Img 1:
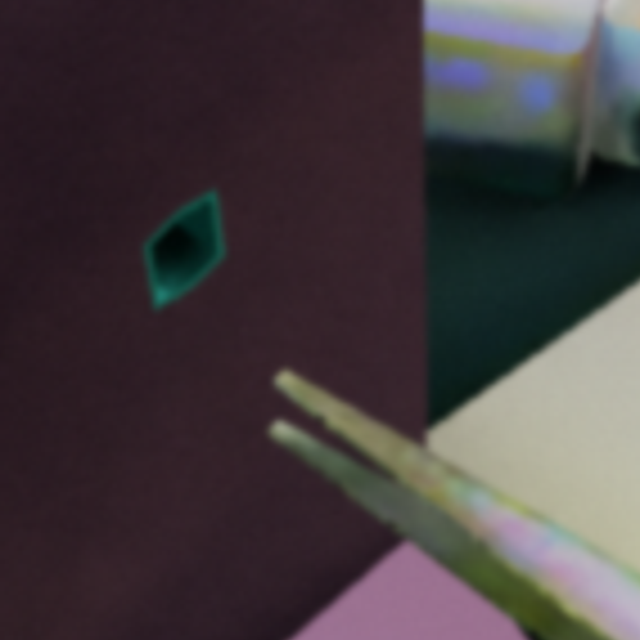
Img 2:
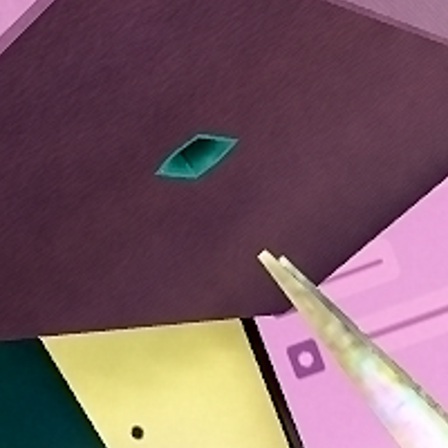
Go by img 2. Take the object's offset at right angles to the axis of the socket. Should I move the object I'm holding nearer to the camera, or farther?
I should move it nearer.
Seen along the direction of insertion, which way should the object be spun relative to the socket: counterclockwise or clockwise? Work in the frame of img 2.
It should be spun counterclockwise.
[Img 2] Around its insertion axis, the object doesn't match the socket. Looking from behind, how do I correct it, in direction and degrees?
Counter-clockwise by 12°
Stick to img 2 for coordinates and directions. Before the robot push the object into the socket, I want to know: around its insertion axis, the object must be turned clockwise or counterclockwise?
Counterclockwise
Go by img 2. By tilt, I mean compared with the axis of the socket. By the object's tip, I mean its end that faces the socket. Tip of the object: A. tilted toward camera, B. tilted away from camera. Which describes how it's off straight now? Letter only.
B
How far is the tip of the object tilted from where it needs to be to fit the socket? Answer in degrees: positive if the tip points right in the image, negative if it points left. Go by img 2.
-5°
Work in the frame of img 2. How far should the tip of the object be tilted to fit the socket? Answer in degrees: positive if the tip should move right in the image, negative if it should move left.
+5°
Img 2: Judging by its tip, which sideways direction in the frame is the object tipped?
Left
